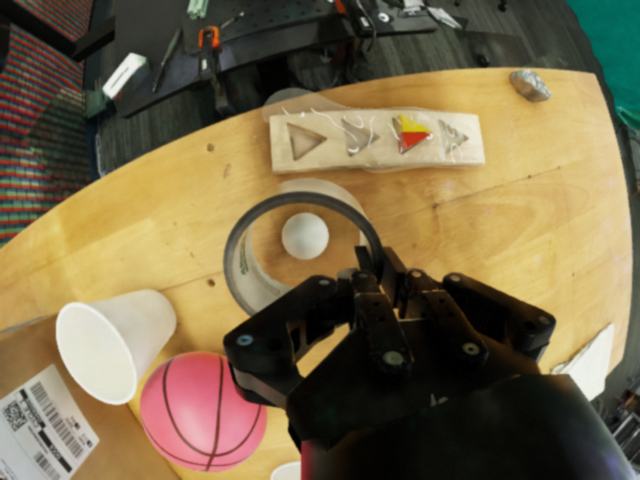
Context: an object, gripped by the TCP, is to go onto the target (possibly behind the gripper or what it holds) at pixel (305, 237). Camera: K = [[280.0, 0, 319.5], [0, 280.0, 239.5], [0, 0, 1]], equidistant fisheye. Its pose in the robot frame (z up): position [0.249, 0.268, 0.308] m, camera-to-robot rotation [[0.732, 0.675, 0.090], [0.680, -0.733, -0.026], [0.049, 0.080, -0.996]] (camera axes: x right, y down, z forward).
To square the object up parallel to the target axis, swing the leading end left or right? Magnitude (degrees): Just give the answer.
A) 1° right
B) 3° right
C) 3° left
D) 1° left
C
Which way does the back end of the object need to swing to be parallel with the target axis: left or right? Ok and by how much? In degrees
right, 3°
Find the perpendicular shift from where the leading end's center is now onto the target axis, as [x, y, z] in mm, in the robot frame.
[-0.1, 0.3, 0.0]
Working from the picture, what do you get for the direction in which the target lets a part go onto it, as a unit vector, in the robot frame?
[0.00, 0.00, -1.00]
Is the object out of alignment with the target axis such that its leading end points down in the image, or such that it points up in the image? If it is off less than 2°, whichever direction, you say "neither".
up
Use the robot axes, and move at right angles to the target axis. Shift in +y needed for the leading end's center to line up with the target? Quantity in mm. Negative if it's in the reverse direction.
0.3
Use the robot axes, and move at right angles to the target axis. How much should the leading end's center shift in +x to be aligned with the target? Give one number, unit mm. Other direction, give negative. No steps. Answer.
-0.1
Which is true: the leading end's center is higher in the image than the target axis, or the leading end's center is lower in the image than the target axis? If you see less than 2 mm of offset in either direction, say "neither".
neither
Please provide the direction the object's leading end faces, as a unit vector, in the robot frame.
[-0.15, 0.24, -0.96]
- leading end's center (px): [304, 240]
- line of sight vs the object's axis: 21°
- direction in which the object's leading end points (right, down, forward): [0.00, -0.35, 0.94]
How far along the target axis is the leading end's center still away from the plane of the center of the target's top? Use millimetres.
Unclear from nearly end-on: roughly 14 to 37 mm. A look from the side would help.
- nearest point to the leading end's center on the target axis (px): [305, 239]
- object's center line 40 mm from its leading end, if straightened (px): [304, 246]
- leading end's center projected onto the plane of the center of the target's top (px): [304, 238]
